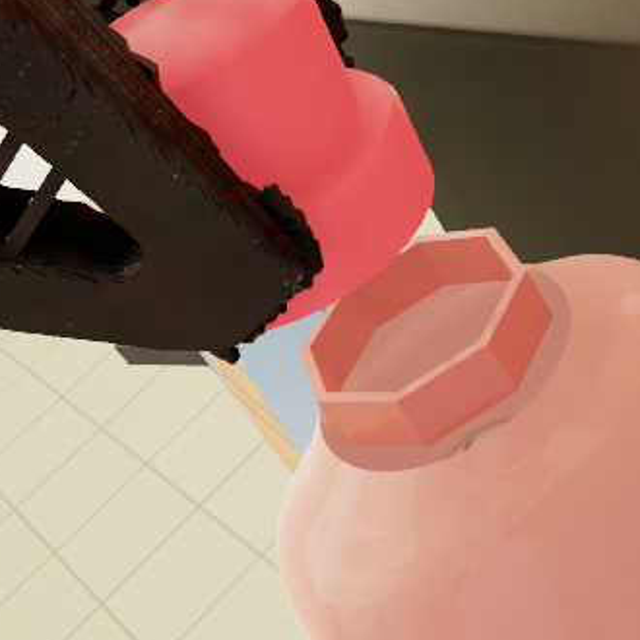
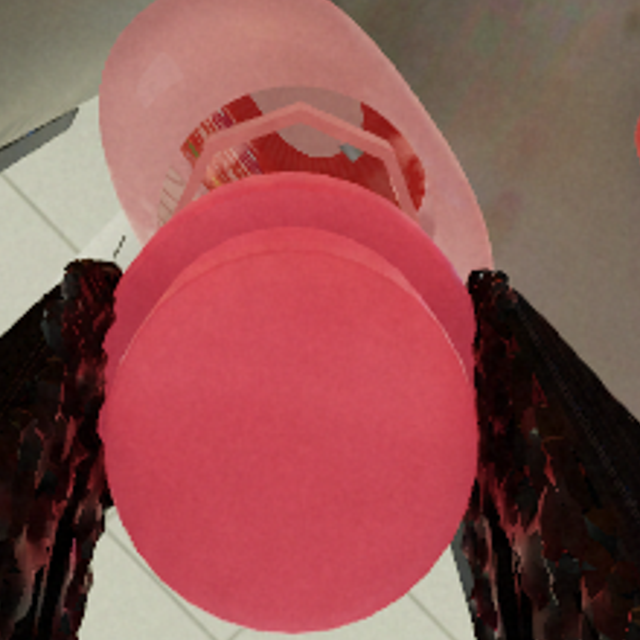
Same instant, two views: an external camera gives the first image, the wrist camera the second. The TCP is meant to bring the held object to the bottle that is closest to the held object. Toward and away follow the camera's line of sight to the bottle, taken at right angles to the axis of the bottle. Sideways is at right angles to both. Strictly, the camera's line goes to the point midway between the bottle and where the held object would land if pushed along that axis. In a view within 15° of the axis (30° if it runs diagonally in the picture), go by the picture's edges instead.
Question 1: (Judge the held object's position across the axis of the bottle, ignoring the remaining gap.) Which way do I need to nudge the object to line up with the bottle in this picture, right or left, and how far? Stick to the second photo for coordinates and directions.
Right, 0.6 mm
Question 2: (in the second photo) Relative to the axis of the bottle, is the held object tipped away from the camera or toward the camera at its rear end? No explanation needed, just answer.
Toward
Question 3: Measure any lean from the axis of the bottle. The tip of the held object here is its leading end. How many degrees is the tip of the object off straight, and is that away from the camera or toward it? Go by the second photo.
7°, away from the camera
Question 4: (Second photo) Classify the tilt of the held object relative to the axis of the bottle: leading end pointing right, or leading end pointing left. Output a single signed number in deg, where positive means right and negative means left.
0
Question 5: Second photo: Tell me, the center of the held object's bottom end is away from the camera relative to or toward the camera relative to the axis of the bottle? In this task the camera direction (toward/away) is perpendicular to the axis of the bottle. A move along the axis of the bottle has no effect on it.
Away
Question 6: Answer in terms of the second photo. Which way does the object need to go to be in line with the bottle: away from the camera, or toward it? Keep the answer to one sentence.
It needs to go toward the camera.
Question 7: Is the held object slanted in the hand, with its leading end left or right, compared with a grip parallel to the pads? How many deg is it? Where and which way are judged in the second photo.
1° left
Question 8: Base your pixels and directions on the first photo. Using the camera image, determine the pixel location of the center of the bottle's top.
(408, 310)
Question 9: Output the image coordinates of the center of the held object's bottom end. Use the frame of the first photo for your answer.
(285, 229)
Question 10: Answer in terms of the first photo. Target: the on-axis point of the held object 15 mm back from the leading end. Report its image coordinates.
(228, 122)
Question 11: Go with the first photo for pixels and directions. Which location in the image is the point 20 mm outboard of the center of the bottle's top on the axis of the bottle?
(324, 184)
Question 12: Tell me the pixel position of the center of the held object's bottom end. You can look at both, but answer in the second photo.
(290, 355)
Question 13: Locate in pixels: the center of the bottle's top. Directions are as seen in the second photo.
(295, 240)
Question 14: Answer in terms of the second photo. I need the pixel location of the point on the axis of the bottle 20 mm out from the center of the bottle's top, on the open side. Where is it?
(296, 292)
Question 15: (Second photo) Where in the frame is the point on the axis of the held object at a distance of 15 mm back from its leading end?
(291, 397)
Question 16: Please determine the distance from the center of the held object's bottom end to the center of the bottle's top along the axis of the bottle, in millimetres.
16.3
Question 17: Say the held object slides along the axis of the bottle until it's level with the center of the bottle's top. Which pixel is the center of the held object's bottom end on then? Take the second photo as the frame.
(290, 304)
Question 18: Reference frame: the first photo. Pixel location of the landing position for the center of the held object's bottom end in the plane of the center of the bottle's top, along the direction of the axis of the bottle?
(354, 328)
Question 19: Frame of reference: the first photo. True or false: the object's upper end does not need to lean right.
true
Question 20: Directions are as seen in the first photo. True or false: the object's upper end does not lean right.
false
